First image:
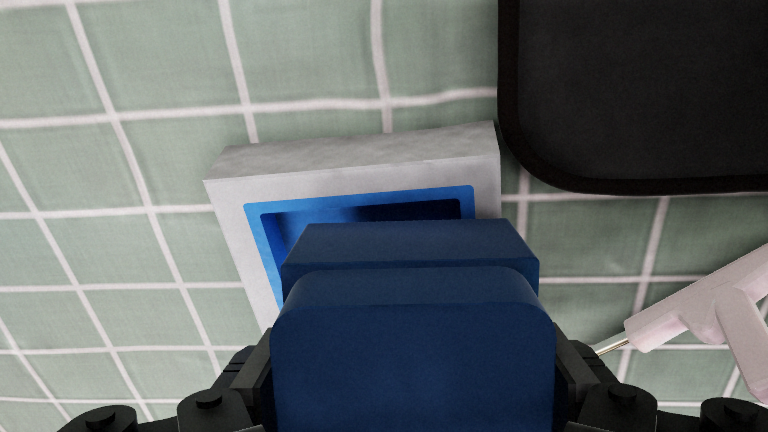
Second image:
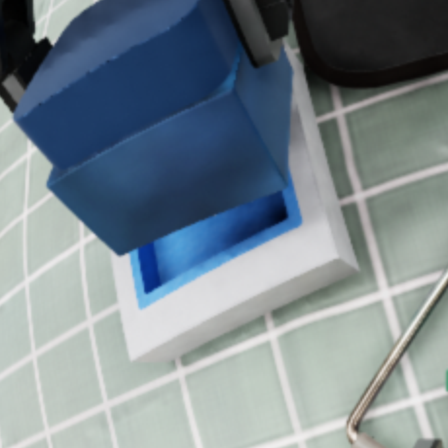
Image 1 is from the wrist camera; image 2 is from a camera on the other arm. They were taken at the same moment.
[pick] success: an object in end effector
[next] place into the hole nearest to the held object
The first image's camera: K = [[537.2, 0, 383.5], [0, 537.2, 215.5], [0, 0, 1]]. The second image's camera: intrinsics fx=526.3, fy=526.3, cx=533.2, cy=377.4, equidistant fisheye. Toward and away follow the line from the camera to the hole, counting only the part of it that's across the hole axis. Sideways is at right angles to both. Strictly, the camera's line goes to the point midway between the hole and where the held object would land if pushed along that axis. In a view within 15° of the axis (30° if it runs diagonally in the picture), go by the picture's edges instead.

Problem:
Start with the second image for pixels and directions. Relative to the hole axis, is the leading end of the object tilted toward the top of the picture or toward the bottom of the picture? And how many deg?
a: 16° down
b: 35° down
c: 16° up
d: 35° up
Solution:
a
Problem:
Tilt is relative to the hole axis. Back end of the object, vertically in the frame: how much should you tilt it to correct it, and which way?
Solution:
16°, down
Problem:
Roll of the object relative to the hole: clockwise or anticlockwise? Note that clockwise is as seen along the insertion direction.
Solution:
clockwise
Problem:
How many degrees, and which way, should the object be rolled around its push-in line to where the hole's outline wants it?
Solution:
5° counterclockwise.
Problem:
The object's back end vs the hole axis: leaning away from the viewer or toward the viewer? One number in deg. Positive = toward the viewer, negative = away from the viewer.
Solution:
-13
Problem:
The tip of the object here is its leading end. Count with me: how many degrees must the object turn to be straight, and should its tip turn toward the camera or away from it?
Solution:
13 degrees, away from the camera.
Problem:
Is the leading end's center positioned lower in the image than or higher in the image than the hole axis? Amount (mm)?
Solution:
higher, 9.4 mm
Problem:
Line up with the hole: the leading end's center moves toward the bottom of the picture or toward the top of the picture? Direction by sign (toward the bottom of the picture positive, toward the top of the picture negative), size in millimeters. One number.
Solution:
9.4
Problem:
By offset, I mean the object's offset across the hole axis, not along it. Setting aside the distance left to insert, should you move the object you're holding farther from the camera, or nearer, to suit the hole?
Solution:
Farther
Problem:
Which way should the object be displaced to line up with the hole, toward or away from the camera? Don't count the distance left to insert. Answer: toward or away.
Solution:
away
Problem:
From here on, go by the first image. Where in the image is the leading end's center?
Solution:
(409, 314)
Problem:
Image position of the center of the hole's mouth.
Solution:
(372, 282)
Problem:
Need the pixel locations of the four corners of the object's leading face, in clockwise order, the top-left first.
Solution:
(305, 223), (509, 217), (505, 398), (318, 401)
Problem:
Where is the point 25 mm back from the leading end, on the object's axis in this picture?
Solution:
(410, 352)
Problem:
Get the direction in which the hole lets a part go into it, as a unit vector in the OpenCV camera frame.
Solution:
[0.07, -0.57, 0.82]
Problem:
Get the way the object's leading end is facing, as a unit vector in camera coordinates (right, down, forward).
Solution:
[0.03, -0.25, 0.97]
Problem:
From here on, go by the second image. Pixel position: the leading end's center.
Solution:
(206, 153)
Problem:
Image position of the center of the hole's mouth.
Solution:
(196, 180)
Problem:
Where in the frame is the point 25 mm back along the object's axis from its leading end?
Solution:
(171, 101)
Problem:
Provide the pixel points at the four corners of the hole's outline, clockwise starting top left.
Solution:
(126, 152), (257, 74), (288, 218), (145, 295)
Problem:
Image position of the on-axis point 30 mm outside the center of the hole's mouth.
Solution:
(148, 150)
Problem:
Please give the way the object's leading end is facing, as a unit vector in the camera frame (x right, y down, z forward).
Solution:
[0.02, 0.35, 0.94]
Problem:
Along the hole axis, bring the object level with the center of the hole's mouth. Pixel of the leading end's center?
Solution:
(226, 168)
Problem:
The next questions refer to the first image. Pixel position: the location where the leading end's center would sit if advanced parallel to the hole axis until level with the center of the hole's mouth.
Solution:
(410, 284)
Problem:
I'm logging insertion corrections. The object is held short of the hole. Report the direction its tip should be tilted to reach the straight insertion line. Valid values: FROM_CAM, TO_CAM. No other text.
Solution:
TO_CAM
